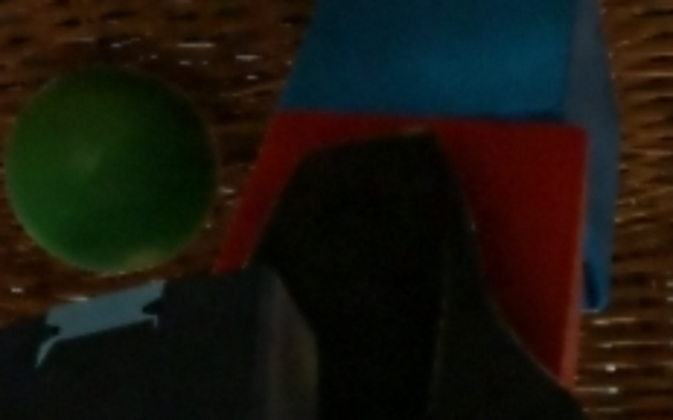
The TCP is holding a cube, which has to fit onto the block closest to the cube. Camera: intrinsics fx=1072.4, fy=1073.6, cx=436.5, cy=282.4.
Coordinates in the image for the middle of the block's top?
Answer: [445, 229]

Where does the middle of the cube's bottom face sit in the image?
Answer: [439, 222]

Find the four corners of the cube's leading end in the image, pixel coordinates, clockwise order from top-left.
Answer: [274, 105], [589, 122], [580, 323], [322, 301]

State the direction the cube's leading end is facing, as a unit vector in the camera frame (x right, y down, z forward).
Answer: [0.16, -0.76, 0.63]

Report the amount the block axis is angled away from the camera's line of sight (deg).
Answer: 48.3

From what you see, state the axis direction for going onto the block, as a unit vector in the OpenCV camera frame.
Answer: [0.16, -0.76, 0.63]

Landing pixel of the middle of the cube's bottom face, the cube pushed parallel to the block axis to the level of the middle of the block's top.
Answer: [441, 216]

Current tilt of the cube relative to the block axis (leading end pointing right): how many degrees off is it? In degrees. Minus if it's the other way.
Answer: 0.5

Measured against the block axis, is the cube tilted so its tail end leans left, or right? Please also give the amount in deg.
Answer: 0.5° left

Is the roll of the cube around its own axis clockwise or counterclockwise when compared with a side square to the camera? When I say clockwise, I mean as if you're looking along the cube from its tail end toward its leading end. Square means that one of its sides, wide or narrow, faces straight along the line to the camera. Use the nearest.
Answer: Counterclockwise

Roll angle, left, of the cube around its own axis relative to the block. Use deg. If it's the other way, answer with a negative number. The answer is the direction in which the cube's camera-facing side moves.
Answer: -10.7

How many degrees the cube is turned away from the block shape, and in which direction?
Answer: 10.7° clockwise

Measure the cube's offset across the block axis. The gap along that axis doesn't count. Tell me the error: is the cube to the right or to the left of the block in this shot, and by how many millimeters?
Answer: To the left, 1.2 millimeters

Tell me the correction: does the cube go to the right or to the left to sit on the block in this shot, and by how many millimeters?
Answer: To the right, 1.2 millimeters

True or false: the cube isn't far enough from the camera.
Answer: True
